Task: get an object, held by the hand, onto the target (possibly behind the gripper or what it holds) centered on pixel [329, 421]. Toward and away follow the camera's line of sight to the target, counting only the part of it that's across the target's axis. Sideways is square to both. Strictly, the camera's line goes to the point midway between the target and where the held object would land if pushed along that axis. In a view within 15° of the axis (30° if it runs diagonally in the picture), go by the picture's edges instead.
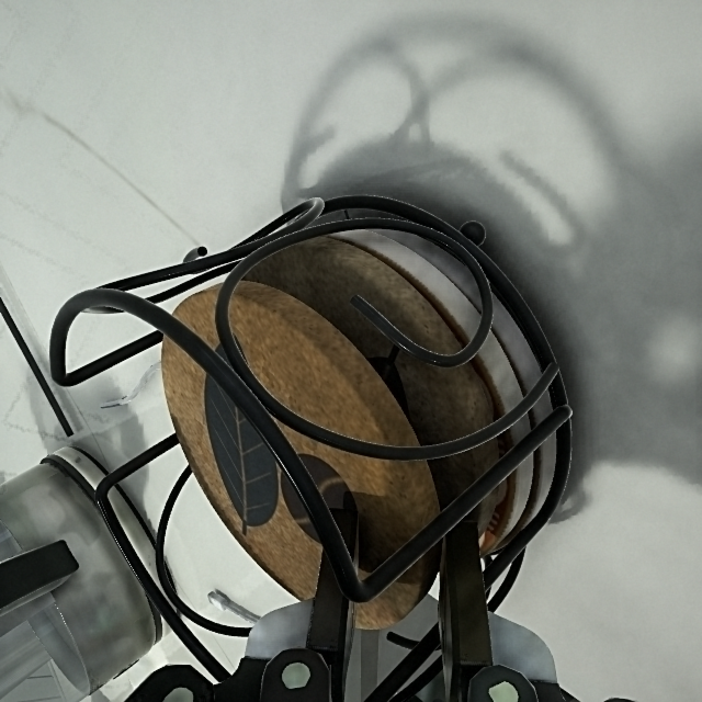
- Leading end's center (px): (294, 453)
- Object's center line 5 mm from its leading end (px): (281, 462)
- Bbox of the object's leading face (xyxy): [183, 279, 443, 610]
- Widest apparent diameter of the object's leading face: 376 px
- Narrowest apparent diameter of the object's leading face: 190 px
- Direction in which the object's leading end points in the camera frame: [0.68, -0.40, 0.62]
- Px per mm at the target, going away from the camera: 2.0
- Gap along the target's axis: 10.9 mm
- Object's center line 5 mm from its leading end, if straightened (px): (280, 462)
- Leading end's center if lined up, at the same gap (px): (299, 440)
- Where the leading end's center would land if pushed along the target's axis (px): (323, 434)
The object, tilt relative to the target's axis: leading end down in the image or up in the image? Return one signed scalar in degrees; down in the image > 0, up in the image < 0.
-0.9
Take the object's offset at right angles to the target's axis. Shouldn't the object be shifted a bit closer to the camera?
Yes
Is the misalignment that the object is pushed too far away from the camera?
Yes
